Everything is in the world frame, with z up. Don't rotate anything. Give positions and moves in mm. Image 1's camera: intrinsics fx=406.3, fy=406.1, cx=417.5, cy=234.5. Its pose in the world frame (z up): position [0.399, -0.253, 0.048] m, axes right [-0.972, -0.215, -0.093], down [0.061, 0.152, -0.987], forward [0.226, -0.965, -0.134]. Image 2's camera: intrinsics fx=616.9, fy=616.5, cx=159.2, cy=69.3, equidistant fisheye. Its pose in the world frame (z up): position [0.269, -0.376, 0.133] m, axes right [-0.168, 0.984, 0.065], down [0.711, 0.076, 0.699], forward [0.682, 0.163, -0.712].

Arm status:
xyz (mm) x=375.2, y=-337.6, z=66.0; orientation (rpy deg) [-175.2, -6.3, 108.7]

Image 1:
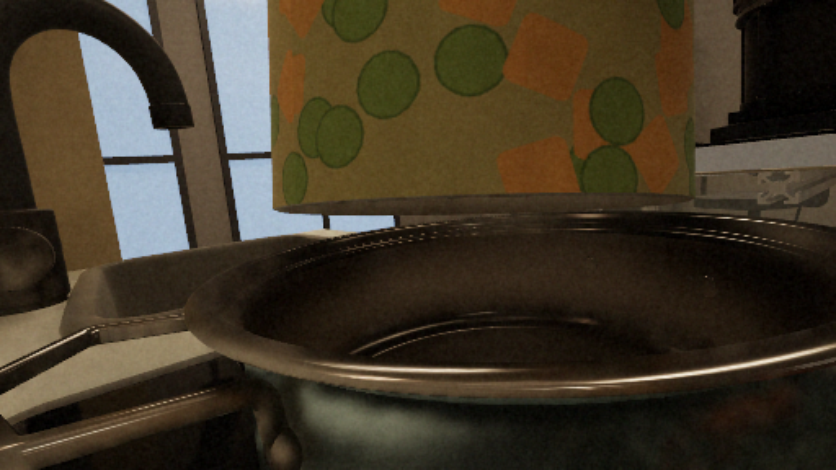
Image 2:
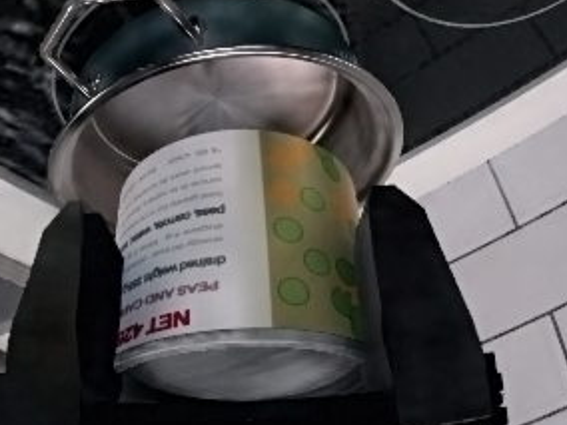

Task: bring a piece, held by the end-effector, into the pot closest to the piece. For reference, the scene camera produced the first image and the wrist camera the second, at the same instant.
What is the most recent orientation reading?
[-175.2, -6.3, 108.7]
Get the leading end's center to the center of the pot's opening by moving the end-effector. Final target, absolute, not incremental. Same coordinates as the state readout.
x=370.8, y=-340.1, z=59.4
